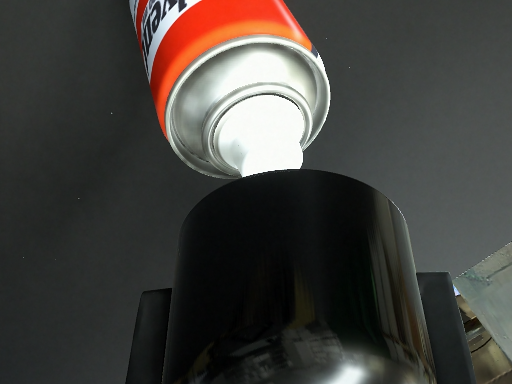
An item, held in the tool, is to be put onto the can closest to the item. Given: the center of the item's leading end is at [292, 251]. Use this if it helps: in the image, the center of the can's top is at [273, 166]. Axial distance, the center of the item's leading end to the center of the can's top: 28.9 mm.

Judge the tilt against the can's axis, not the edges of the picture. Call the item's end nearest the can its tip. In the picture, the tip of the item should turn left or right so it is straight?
left
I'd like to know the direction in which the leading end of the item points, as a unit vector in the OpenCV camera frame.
[0.01, -0.72, 0.70]
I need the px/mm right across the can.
3.7
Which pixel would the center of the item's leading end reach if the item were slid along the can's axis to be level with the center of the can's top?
[258, 170]
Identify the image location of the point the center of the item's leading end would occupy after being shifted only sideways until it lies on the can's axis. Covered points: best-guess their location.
[308, 246]
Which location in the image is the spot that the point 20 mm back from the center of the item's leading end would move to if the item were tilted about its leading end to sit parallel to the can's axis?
[322, 323]
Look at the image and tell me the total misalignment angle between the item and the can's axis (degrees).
16.0
